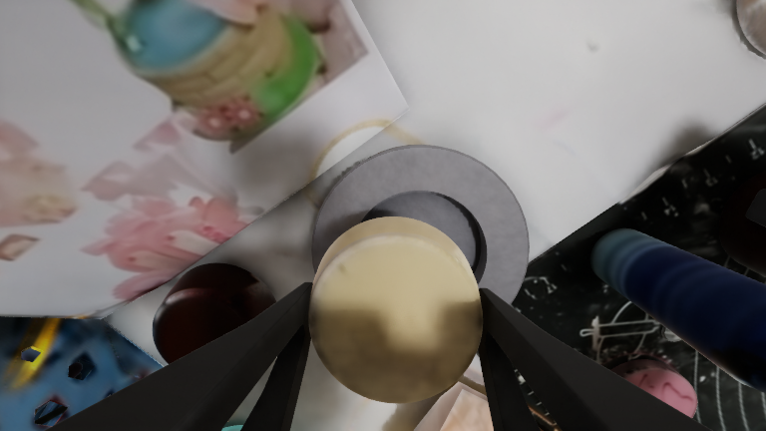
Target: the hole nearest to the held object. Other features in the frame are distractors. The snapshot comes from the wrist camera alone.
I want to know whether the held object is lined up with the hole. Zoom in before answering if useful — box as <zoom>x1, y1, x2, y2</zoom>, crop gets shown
<zoom>200, 60, 550, 410</zoom>
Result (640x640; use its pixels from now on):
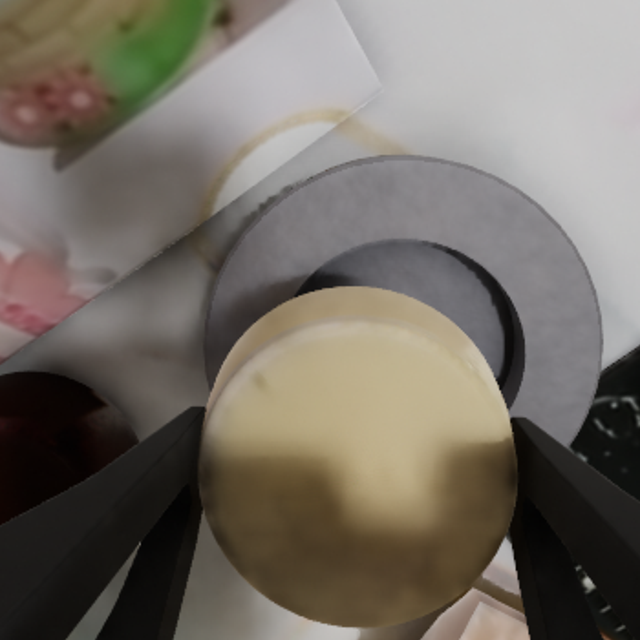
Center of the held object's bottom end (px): [355, 431]
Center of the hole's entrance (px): [400, 358]
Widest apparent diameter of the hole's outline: 248 px
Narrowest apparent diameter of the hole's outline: 228 px
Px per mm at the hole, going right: 3.7
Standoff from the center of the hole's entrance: 34.2 mm
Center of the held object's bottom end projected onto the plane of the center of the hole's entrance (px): [356, 373]
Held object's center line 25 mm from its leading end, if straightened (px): [354, 497]
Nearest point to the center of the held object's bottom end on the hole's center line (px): [411, 414]

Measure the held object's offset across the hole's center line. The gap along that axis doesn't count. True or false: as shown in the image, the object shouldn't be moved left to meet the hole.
True

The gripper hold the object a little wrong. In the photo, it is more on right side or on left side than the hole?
Left side

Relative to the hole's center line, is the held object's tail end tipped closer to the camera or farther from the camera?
Closer

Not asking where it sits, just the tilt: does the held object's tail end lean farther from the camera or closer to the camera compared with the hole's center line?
Closer

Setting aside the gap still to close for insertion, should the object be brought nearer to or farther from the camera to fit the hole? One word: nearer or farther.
nearer

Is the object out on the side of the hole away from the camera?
Yes
